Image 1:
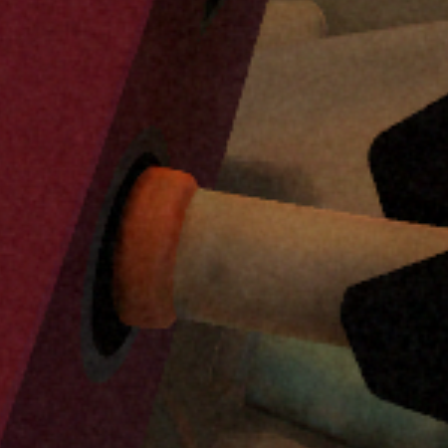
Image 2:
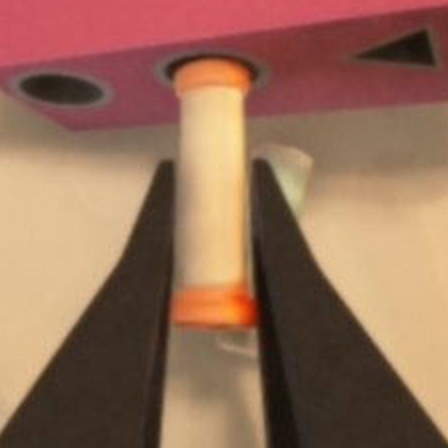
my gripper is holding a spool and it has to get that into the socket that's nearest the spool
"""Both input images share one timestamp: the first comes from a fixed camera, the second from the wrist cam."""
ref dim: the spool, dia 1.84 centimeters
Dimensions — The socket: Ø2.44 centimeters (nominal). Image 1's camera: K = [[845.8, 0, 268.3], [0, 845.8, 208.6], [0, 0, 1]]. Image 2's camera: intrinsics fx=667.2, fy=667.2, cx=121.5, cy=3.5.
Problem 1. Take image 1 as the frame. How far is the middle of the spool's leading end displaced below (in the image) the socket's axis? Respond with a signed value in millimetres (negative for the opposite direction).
-1
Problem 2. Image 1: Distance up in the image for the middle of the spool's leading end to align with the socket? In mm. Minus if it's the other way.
-1
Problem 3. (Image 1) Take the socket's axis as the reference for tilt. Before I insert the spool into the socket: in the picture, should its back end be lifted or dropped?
Dropped
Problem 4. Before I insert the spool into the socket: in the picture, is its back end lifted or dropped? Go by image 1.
Lifted
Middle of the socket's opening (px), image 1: [130, 254]
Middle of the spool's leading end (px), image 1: [134, 243]
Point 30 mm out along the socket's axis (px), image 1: [383, 307]
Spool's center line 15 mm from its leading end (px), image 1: [260, 264]
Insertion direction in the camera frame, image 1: [-0.97, -0.19, 0.13]
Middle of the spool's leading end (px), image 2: [211, 72]
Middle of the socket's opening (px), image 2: [211, 73]
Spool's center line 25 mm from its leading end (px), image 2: [212, 170]
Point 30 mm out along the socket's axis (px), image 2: [209, 192]
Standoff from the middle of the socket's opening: 1 mm
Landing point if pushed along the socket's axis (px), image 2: [211, 70]
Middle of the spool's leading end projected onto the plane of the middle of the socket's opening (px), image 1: [129, 243]
